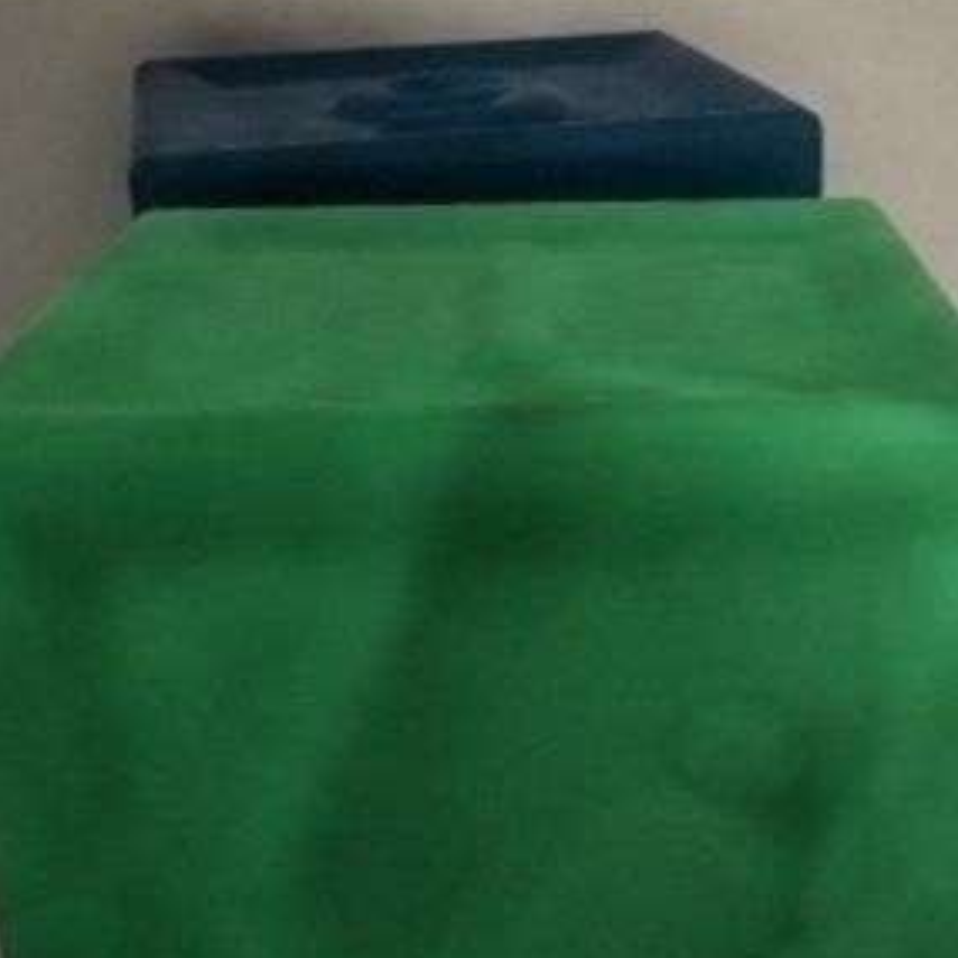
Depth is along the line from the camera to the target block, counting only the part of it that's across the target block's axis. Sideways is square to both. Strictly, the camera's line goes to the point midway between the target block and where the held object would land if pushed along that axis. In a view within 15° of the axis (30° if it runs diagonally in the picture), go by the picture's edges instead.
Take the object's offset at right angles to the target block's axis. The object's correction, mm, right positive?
1.4 mm
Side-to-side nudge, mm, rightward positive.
1.4 mm
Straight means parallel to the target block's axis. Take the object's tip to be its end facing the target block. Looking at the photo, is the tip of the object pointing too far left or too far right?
It's pointing too far right.
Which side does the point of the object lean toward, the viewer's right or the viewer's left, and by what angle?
The viewer's right, 10°
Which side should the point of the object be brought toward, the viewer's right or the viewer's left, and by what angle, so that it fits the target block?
The viewer's left, 10°
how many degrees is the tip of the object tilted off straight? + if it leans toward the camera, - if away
-5°
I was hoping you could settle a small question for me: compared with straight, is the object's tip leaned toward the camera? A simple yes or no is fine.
No
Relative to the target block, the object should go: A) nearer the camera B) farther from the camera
A
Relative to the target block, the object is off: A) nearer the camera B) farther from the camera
B
